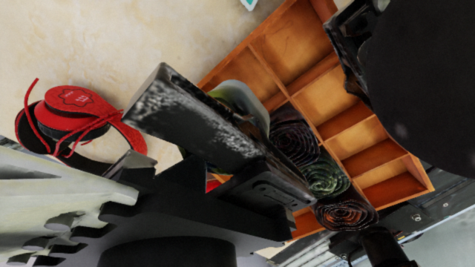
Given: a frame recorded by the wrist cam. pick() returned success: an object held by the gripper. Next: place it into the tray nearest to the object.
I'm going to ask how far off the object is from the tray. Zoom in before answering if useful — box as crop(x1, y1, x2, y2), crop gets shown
crop(120, 0, 330, 210)
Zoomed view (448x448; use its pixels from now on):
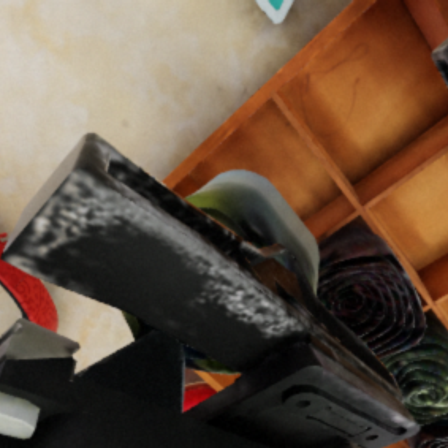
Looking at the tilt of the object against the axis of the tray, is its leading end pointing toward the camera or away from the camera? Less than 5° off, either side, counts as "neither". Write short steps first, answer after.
Leading end at [238, 251]
10 mm back along its center line: [234, 258]
If it were straight, that would be at [236, 258]
The difference has a component of 0.2 px toward the camera
At about 1.64 px/mm, that's 0.2 / 1.64 = 0.1 mm
Its rear end leans asin(0.1 / 10) = 1° that way, so its leading end points away from the camera
Answer: neither
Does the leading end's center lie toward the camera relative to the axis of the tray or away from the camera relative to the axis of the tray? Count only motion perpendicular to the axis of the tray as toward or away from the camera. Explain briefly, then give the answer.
Leading end at [238, 251], tray at [262, 199]
Gap along the axis ≈ 31.6 mm
Pushed straight in, it lands at [244, 231]
Its miss has a component of 34.7 px away from the camera
Scale that way ≈ 1.53 px/mm
Offset = 34.7 / 1.53 = 22.7 mm
Answer: away
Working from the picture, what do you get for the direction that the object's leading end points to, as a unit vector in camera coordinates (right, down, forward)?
[0.18, -0.45, 0.88]
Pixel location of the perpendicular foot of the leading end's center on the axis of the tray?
[257, 217]
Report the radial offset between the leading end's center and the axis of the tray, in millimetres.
23.2 mm
